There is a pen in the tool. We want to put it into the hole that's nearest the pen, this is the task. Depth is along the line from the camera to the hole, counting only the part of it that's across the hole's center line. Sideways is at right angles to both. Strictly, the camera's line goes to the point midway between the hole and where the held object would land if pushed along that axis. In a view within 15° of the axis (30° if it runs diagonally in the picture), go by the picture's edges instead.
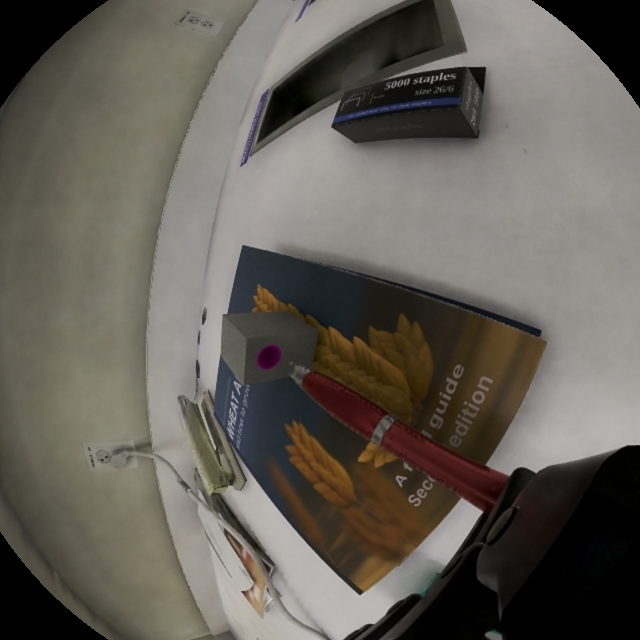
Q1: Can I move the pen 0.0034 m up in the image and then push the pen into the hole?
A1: No. That move goes the wrong way. Tilt the pen's back end 4.0° down in the image, pivoting on its leading end. Move the pen 0.0034 m down in the image. Then slide it straight in.

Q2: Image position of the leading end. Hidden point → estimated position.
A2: (288, 365)

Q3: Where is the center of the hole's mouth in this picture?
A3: (269, 357)

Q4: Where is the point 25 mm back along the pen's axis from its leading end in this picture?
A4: (326, 391)

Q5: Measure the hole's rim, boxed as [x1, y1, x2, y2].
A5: [259, 347, 279, 367]

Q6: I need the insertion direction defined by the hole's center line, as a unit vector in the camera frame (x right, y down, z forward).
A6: [-0.62, -0.34, 0.71]

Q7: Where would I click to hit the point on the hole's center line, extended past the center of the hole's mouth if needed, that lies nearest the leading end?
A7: (283, 370)

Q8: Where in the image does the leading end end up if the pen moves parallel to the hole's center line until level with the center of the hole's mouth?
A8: (274, 353)

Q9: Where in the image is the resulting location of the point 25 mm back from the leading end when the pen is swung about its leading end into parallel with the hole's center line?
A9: (322, 394)
